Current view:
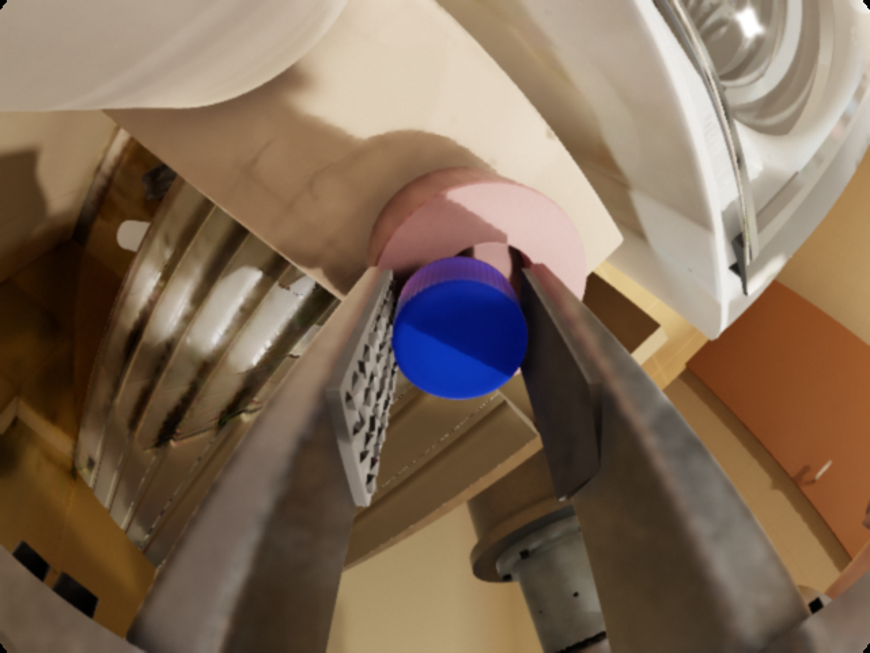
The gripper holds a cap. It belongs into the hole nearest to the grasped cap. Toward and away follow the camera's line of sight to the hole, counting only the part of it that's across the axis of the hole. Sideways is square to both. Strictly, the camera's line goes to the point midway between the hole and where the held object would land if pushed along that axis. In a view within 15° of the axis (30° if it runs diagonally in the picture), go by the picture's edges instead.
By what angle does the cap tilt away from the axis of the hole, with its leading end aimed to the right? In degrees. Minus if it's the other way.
+9
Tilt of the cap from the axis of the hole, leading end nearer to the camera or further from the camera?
Further
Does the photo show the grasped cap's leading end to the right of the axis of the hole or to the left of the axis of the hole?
Left
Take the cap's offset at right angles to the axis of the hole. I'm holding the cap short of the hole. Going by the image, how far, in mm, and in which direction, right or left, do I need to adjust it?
9.1 mm, right
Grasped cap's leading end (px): [457, 314]
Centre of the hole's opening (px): [487, 297]
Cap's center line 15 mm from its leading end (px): [459, 343]
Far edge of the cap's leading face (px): [483, 358]
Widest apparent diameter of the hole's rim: 114 px
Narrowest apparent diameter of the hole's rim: 97 px
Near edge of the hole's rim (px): [461, 251]
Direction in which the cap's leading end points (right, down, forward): [0.03, -0.47, 0.88]
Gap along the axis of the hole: 6.3 mm
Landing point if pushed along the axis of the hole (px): [452, 303]
